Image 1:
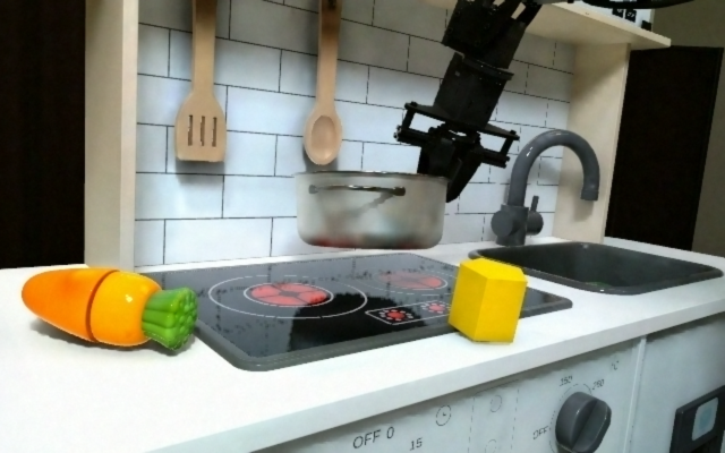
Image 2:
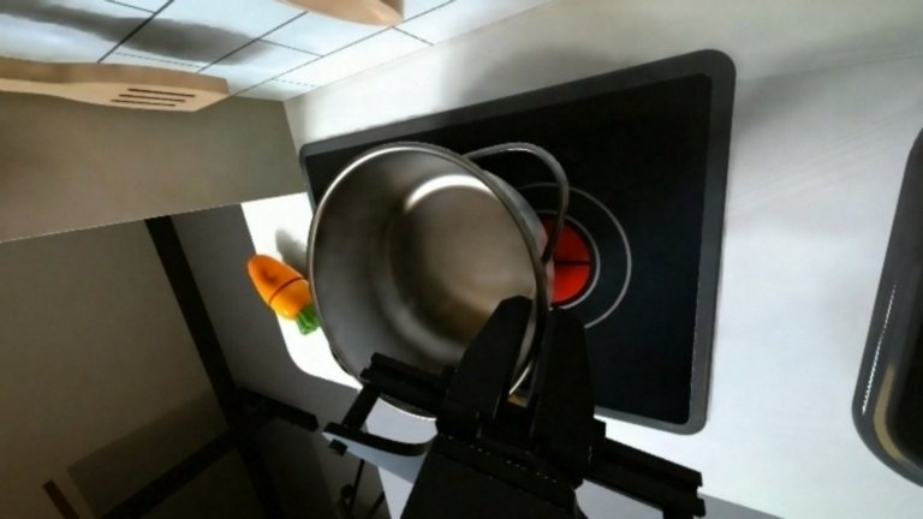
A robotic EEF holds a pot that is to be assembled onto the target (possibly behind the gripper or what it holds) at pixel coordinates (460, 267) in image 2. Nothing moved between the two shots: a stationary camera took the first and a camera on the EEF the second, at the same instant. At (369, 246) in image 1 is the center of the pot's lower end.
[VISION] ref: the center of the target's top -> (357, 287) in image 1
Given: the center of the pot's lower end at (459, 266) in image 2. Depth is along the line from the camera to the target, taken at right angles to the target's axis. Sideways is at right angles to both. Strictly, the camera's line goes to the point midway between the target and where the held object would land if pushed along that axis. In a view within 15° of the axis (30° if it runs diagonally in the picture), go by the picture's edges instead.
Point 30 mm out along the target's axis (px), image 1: (360, 248)
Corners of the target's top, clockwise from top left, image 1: (138, 275), (408, 253), (565, 299), (253, 358)
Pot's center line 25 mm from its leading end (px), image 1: (370, 213)
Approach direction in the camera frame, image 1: [-0.08, 0.99, 0.15]
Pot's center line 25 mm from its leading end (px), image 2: (436, 276)
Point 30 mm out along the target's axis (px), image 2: (436, 283)
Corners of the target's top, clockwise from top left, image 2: (302, 156), (713, 69), (689, 427), (352, 351)
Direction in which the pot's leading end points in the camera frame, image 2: [0.45, -0.18, 0.88]
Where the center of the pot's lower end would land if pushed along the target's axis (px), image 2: (481, 252)
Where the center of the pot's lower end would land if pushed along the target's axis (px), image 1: (366, 282)

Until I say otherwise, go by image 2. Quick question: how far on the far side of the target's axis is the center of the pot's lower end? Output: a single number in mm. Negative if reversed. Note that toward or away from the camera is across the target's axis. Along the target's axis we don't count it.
-20

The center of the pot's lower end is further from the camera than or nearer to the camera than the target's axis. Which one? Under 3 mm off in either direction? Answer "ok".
Nearer

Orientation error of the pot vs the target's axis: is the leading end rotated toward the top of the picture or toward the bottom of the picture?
Down

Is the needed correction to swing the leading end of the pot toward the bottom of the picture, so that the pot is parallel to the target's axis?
No

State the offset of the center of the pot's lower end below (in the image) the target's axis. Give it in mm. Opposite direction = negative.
-1

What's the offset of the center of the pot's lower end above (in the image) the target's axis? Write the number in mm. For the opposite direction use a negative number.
1

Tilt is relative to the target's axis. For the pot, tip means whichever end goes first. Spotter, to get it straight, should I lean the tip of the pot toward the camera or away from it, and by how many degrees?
Toward the camera, 6°
